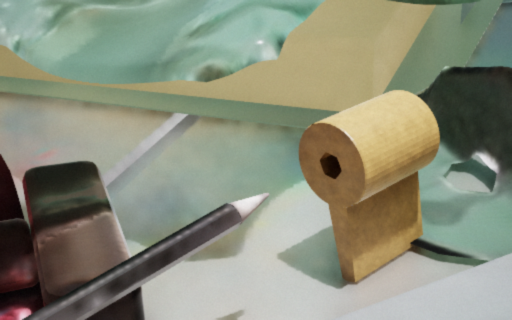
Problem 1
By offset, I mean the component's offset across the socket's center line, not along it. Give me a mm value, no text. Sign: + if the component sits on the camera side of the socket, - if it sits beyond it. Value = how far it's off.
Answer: 1.5
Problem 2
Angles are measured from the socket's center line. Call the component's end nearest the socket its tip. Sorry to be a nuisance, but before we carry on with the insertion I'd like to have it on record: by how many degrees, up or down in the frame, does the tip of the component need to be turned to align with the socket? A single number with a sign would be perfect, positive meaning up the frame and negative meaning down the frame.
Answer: -4°
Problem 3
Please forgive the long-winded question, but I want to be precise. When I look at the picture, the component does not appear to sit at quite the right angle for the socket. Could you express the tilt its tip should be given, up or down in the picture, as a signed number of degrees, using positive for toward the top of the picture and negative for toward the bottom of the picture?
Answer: -4°
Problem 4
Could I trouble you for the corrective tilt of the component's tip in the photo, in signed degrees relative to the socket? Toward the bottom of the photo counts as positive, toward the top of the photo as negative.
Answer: +4°
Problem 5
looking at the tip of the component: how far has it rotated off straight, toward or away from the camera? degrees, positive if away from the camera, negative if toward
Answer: -6°
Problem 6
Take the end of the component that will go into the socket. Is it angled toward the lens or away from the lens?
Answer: Toward the lens
